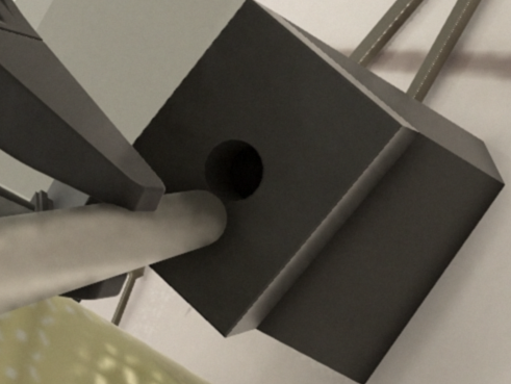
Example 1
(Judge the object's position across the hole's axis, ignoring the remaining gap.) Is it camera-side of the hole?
No.

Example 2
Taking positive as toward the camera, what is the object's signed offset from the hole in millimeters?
-3 mm

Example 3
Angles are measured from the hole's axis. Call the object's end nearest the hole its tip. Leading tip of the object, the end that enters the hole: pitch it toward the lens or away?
Toward the lens

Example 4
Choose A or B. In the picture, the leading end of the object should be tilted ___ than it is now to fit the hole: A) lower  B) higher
A

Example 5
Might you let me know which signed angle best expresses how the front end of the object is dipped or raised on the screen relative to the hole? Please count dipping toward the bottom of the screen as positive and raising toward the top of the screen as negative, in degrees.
-3°

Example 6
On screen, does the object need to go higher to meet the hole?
Yes
